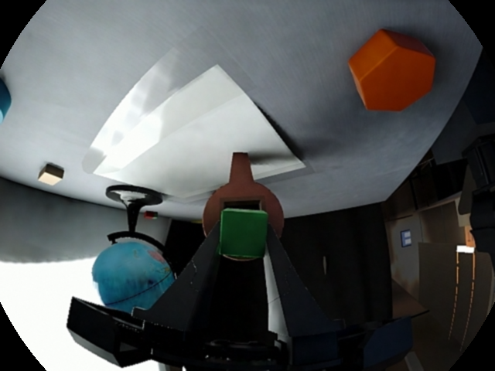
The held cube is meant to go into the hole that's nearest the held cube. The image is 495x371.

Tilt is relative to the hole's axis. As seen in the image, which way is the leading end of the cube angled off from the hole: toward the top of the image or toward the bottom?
top
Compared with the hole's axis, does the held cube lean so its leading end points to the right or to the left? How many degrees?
1° right
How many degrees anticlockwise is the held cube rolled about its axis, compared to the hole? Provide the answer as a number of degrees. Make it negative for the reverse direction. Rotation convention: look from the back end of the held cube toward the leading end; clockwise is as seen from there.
-7
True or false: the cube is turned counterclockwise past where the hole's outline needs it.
False
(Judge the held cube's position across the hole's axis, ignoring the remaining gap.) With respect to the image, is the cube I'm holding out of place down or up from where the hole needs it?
down
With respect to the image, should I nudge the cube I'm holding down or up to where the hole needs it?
up
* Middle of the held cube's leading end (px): (244, 227)
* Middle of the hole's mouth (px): (243, 219)
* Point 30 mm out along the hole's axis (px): (242, 212)
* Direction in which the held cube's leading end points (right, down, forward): [0.00, 0.07, 1.00]
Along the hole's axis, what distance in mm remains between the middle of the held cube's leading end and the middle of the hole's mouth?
Can't tell exactly from nearly end-on: roughly 1 to 16 mm. A look from the side would help.
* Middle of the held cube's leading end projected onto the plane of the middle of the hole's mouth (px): (244, 228)
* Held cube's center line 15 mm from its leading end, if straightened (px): (244, 225)
